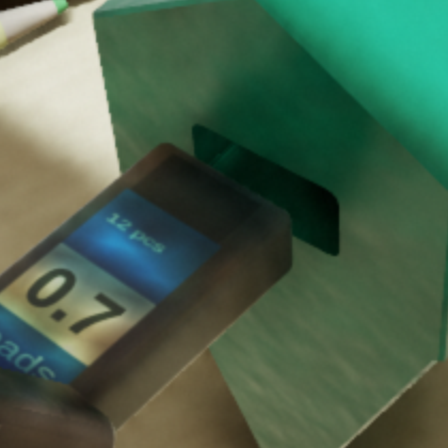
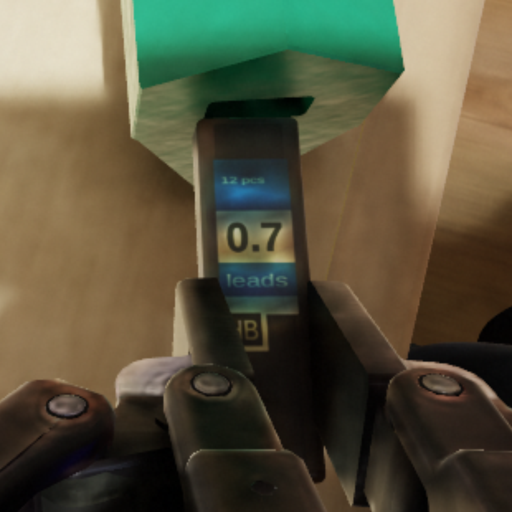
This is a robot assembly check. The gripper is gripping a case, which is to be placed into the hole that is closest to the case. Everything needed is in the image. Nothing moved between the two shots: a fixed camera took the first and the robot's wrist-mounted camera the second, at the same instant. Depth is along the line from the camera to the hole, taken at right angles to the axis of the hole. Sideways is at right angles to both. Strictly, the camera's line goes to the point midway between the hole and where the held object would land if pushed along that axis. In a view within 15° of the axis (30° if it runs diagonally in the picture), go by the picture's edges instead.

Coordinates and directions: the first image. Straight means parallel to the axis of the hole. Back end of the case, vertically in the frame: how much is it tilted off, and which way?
3°, up

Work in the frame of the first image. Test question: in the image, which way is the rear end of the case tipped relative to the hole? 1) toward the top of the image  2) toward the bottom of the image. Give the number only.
1

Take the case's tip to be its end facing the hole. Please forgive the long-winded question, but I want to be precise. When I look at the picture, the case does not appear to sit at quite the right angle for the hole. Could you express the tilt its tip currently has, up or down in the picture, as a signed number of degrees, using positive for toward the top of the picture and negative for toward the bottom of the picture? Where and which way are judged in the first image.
-3°

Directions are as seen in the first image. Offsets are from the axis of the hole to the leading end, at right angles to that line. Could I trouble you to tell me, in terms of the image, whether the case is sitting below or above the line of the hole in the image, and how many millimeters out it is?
Above, 1.7 mm

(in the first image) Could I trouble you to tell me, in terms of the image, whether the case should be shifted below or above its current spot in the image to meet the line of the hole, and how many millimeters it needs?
Below, 1.7 mm

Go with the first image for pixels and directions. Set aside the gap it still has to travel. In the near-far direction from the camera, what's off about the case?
It's too far from the camera.
